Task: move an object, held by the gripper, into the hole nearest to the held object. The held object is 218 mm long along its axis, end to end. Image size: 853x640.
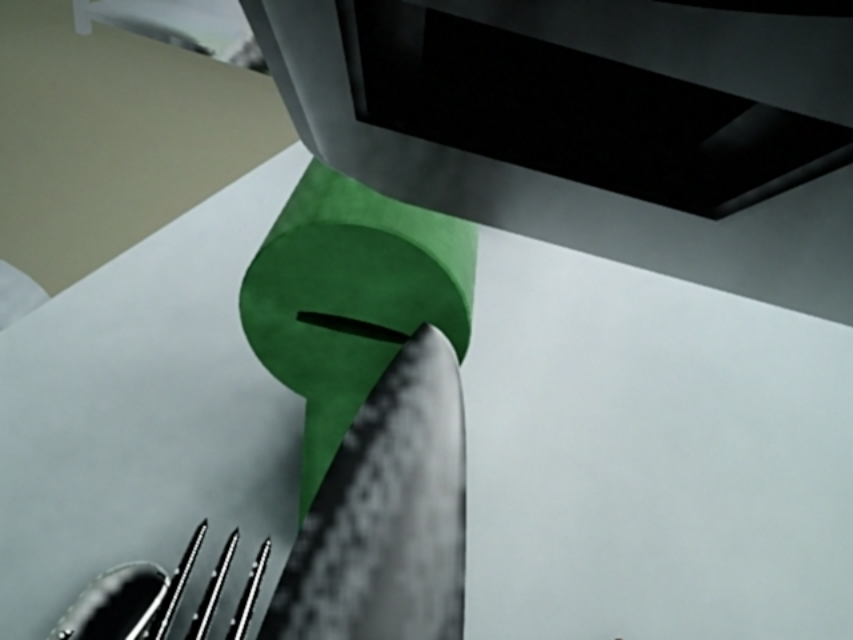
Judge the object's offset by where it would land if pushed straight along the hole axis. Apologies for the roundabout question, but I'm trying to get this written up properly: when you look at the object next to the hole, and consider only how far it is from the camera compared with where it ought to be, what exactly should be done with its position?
Move it farther from the camera
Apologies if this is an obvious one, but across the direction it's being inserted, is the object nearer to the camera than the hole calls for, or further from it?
nearer
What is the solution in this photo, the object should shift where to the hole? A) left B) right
A
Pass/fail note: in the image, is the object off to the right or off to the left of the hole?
Off to the right
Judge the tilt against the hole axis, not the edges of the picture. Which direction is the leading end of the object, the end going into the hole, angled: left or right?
right
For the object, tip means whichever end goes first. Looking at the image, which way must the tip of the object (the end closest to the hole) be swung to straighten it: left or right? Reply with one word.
left
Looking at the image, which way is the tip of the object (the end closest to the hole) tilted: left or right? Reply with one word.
right
